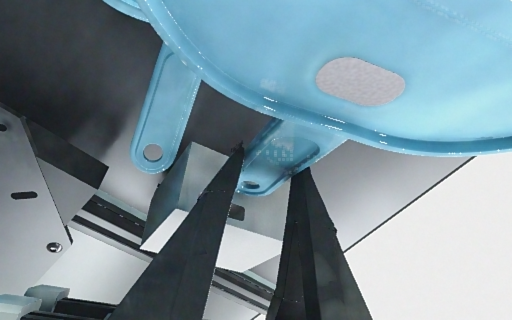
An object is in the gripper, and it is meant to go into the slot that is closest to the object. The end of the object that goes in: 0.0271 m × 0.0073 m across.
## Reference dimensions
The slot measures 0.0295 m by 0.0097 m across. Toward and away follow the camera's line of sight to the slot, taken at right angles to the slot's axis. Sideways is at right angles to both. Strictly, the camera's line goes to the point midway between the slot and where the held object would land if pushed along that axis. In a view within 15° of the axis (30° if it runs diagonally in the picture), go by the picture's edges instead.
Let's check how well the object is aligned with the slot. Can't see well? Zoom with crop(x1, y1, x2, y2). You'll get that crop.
crop(80, 20, 360, 300)
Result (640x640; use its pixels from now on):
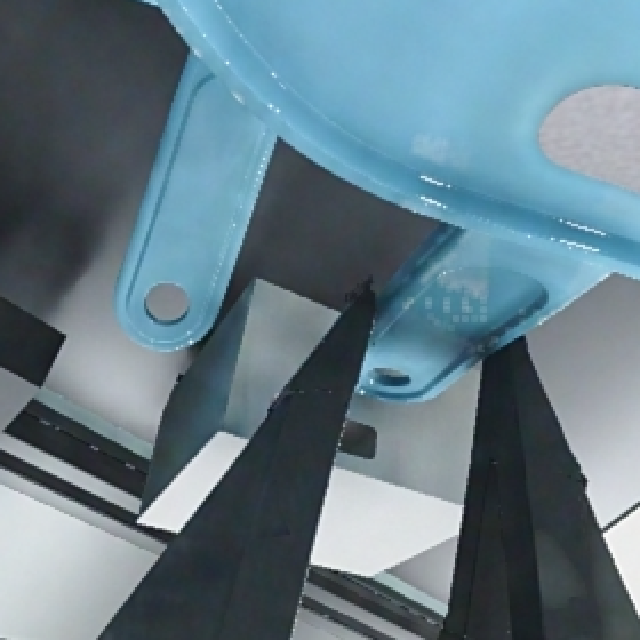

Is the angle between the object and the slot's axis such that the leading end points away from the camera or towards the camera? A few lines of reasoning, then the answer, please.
Leading end at (371, 387)
50 mm back along its center line: (451, 316)
If it were straight, that would be at (495, 282)
The difference has a component of 45.0 px towards the camera
At about 2.89 px/mm, that's 45.0 / 2.89 = 15.6 mm
Its tail end leans asin(15.6 / 50) = 18° that way, so its leading end points away from the camera
=> away

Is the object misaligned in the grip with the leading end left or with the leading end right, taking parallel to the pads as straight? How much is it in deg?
2 deg left

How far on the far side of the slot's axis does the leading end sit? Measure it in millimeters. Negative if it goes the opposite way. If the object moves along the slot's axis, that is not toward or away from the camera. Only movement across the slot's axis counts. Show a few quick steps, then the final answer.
Leading end at (371, 387), slot at (324, 428)
Gap along the axis ≈ 2.2 mm
Pushed straight in, it lands at (367, 391)
Its miss has a component of 56.8 px away from the camera
Scale that way ≈ 3.08 px/mm
Offset = 56.8 / 3.08 = 18.4 mm
=> 18.4
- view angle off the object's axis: 24 deg
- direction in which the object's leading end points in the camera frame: [-0.35, 0.37, 0.86]
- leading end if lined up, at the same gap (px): (328, 424)
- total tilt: 18 deg
